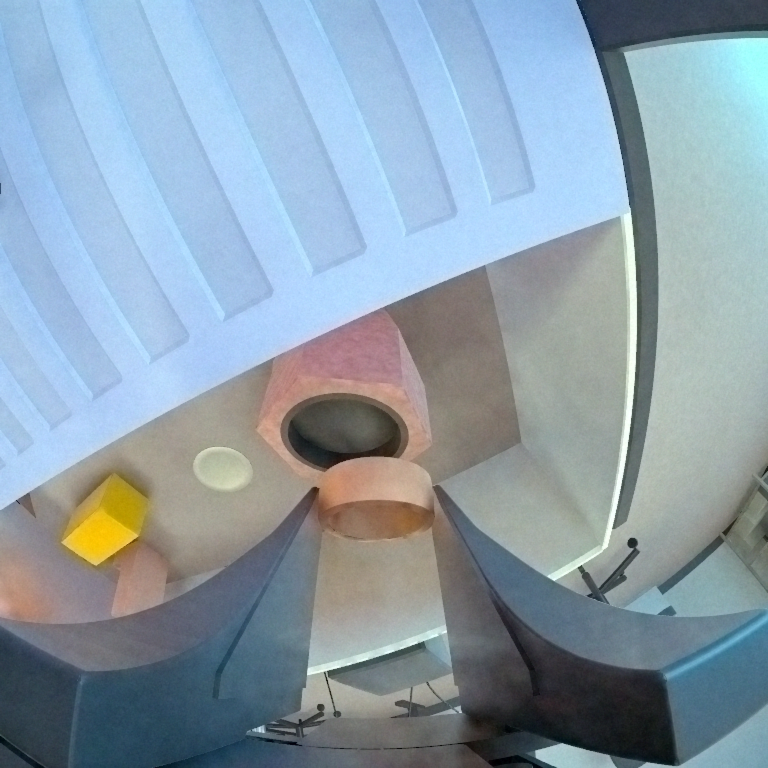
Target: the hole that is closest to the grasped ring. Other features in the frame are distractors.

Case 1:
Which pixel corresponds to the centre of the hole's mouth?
(344, 439)
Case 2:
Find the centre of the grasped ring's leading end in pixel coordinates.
(375, 484)
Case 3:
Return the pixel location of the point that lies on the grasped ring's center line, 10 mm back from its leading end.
(376, 509)
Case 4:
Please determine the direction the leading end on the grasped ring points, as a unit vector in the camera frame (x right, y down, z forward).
[-0.02, -0.73, 0.68]
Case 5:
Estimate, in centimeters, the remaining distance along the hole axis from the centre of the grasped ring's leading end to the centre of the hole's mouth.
1.3 cm
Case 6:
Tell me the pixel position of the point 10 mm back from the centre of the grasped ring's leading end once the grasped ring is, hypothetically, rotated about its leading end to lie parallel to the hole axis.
(376, 508)
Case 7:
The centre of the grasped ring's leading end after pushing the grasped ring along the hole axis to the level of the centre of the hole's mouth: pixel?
(375, 456)
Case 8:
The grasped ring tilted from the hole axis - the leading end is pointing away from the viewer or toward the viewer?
toward
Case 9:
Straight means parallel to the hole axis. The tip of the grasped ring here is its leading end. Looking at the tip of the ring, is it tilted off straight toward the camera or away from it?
Toward
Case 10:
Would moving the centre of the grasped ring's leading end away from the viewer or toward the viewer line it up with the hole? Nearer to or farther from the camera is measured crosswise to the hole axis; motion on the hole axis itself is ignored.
toward
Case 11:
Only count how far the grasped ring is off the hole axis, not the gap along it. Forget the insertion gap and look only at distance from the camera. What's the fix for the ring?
Move it toward the camera.
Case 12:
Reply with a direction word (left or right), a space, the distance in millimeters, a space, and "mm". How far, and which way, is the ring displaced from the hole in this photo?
right 12 mm
